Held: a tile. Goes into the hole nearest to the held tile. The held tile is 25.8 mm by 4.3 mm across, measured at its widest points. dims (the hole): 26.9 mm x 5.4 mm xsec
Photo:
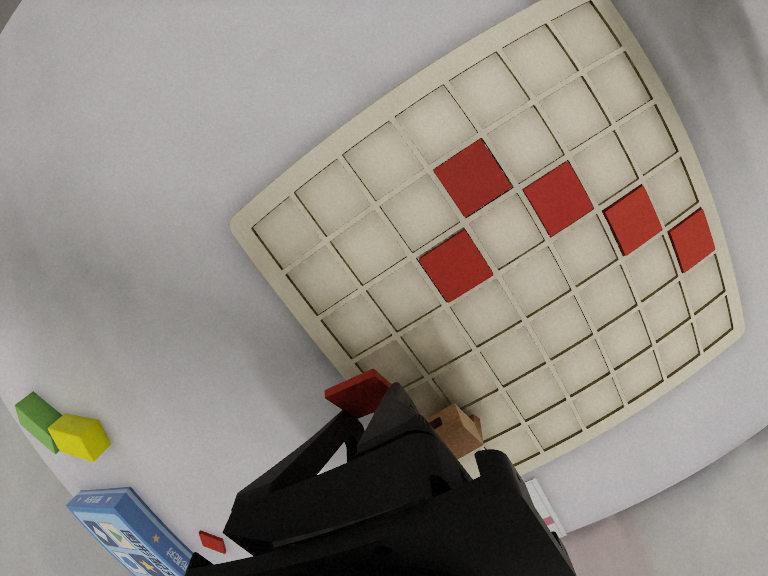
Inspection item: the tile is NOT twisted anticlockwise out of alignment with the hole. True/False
True
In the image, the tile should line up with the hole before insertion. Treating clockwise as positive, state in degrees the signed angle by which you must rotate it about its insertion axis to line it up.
-7°
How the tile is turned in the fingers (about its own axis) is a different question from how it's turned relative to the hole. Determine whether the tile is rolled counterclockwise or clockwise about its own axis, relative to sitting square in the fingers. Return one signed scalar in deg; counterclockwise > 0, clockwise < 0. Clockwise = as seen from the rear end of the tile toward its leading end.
-6
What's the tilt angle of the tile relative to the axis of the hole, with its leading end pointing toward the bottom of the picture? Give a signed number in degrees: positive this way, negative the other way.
-1
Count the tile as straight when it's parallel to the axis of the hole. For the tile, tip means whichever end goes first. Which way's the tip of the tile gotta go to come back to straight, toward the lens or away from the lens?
Toward
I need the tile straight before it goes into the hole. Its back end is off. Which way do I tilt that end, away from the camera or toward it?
Away from the camera.
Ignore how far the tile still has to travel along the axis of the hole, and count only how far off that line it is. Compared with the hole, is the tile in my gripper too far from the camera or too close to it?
It's too far from the camera.
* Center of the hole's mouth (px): [419, 433]
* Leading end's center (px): [379, 406]
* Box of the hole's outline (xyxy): [396, 416, 442, 449]
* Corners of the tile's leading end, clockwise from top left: [355, 411], [402, 392], [403, 400], [356, 419]
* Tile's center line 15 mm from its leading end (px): [361, 393]
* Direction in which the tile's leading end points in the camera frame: [0.50, 0.59, 0.63]
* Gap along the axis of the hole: 28.3 mm
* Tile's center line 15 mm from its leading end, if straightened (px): [359, 390]
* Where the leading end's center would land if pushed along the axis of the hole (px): [410, 431]
